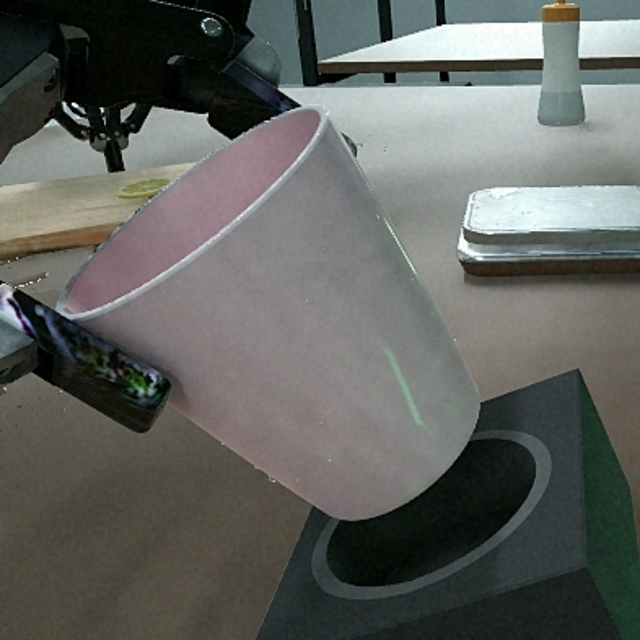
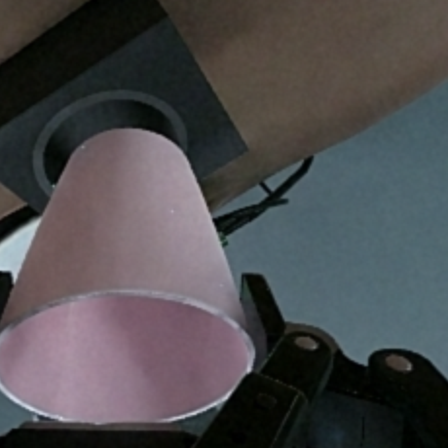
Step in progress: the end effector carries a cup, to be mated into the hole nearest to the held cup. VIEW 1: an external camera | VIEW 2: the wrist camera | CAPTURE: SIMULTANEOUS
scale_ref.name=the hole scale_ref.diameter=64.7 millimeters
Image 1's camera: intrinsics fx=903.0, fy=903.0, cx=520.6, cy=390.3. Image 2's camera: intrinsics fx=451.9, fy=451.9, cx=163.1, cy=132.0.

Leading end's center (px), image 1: (400, 446)
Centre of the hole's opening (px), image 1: (430, 506)
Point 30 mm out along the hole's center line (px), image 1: (382, 419)
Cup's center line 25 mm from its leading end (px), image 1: (346, 384)
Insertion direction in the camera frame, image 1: [0.39, 0.83, 0.40]
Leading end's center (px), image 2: (129, 175)
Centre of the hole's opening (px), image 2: (113, 157)
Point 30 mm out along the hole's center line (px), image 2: (126, 202)
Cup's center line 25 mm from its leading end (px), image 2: (127, 218)
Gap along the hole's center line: 18.2 mm
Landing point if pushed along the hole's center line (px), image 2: (120, 150)
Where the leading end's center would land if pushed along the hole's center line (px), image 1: (428, 497)
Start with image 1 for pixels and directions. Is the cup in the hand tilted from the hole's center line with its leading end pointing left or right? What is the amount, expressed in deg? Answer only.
10.6° right
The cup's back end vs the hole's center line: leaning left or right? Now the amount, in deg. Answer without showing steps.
10.6° left
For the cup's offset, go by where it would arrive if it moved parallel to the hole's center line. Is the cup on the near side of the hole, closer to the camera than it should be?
No
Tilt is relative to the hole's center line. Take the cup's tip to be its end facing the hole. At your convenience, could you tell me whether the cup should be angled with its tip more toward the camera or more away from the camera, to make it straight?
Toward
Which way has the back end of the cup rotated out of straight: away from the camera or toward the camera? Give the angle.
Toward the camera, 7.3°
